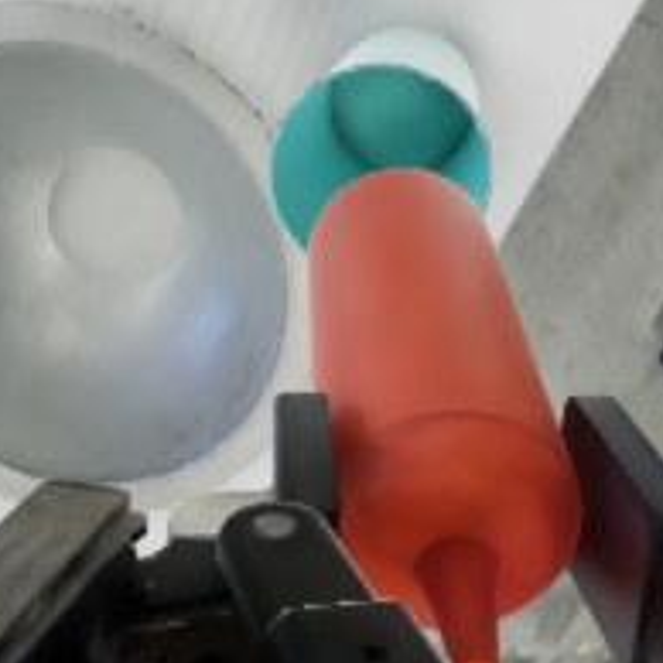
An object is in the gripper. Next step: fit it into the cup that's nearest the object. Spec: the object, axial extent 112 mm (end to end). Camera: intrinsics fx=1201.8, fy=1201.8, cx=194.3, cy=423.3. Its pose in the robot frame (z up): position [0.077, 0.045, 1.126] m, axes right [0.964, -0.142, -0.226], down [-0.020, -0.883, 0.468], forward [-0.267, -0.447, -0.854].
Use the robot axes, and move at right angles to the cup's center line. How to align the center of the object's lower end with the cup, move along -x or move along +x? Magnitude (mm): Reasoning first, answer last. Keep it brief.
Move right ≈ -7.8 mm, along [0.94, -0.33, 0.00]
Move farther from the camera ≈ -1.1 mm, along [-0.33, -0.94, 0.00]
x: -7.8 × 0.94 + -1.1 × -0.33 = -7.0 mm
Answer: -x, 7.0 mm

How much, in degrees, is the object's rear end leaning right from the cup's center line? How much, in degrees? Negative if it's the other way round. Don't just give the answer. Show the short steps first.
Leading end at (397, 250)
50 mm back along its center line: (423, 388)
If it were straight, that would be at (370, 361)
The difference has a component of 58.8 px right
At about 6.49 px/mm, that's 58.8 / 6.49 = 9.1 mm
Its rear end leans asin(9.1 / 50) = 10° that way, so its leading end points left
Answer: 10

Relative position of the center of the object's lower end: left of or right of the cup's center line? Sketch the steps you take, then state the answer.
Leading end at (397, 250), cup at (377, 177)
Gap along the axis ≈ 37.1 mm
Pushed straight in, it lands at (411, 191)
Its miss has a component of 36.1 px right
Scale that way ≈ 4.63 px/mm
Offset = 36.1 / 4.63 = 7.8 mm
Answer: right

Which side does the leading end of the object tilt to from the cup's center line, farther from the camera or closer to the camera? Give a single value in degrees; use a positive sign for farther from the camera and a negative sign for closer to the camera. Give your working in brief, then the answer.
Leading end at (397, 250)
50 mm back along its center line: (423, 388)
If it were straight, that would be at (370, 361)
The difference has a component of 15.1 px farther from the camera
At about 5.79 px/mm, that's 15.1 / 5.79 = 2.6 mm
Its rear end leans asin(2.6 / 50) = 3° that way, so its leading end points closer to the camera
Answer: -3

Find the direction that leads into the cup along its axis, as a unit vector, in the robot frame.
[0.00, 0.00, -1.00]

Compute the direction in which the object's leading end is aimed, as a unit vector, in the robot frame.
[-0.15, 0.11, -0.98]

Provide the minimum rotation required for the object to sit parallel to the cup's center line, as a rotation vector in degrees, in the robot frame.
[-6, -9, 0]

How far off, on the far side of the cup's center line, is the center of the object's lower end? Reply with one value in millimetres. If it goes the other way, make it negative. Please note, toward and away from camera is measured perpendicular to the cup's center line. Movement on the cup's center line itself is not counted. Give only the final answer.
1.1

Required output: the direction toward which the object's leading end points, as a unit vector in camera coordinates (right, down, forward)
[0.06, -0.55, 0.83]

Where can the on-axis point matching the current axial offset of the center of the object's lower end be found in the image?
(358, 234)
